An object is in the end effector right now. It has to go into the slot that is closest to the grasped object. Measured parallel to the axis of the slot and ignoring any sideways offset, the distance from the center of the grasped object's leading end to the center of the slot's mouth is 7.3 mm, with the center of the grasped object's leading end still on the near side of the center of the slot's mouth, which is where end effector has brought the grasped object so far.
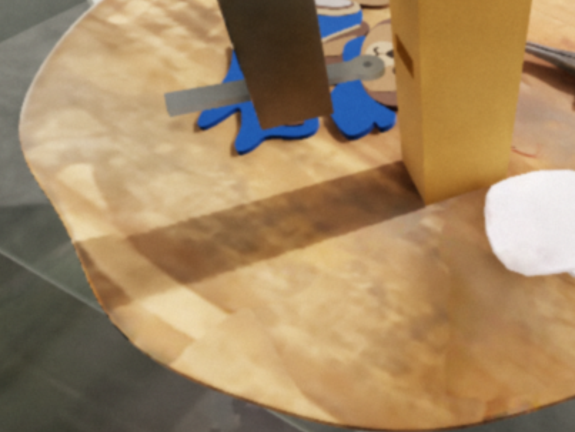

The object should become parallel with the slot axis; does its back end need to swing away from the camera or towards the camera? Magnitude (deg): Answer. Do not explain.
away, 1°
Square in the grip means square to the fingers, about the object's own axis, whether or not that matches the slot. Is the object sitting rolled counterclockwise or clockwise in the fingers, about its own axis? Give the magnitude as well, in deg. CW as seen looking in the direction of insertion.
counterclockwise, 2°
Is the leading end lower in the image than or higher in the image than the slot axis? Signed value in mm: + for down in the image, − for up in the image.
1.4
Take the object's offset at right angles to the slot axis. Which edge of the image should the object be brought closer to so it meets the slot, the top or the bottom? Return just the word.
top
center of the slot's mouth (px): (404,55)
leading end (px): (384,64)
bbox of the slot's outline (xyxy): [395, 32, 413, 80]
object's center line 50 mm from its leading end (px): (226,94)
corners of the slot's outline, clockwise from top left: (395,32), (412,61), (413,80), (396,51)
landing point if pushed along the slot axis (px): (404,60)
